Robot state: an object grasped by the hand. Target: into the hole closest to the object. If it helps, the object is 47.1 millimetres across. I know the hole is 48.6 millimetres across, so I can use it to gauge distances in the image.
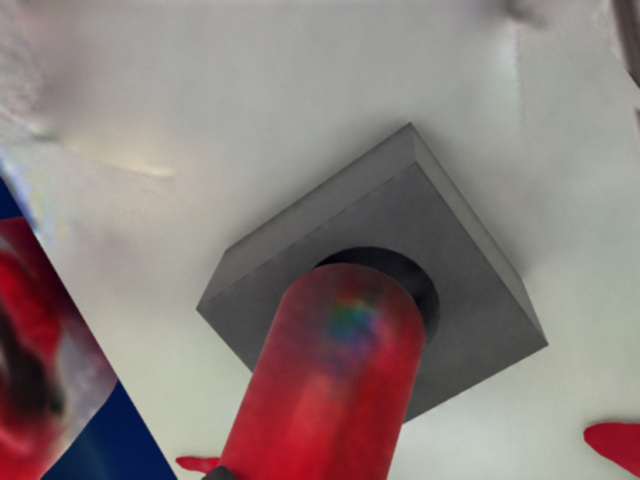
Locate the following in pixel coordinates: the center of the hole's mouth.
[367, 312]
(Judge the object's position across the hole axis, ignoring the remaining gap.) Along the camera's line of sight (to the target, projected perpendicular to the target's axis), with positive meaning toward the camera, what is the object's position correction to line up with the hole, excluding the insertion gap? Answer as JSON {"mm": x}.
{"mm": -4}
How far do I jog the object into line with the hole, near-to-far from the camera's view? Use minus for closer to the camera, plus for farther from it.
+4 mm
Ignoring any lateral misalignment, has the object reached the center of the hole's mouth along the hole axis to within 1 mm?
no
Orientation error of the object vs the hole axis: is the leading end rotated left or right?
right
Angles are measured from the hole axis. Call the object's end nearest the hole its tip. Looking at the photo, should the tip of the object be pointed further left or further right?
It should be pointed further left.
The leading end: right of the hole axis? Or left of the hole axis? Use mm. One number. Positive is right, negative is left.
-5
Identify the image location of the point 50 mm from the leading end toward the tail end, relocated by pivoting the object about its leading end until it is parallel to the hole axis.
[345, 418]
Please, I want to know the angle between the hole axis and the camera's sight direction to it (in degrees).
29 degrees
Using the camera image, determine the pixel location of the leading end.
[352, 321]
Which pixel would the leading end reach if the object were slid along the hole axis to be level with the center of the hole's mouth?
[354, 300]
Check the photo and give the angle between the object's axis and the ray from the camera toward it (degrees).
40 degrees
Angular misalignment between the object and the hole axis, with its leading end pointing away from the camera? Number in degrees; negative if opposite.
-9
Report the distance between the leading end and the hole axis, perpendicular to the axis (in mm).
6 mm
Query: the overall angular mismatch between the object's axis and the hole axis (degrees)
13 degrees
